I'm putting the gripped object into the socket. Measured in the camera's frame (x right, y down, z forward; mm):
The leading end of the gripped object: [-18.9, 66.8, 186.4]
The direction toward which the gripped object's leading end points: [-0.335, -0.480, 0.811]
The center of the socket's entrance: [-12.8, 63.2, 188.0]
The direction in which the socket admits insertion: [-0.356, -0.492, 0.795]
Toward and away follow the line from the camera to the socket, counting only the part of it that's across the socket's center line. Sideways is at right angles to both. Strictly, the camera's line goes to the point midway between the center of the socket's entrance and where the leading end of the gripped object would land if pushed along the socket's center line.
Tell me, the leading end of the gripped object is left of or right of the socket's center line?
Left
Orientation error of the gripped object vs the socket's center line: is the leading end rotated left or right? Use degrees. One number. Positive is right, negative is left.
1
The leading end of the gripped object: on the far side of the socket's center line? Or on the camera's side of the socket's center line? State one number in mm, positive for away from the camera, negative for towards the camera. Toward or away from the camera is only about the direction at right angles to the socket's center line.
0.9
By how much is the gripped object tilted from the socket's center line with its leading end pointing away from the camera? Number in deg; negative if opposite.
1
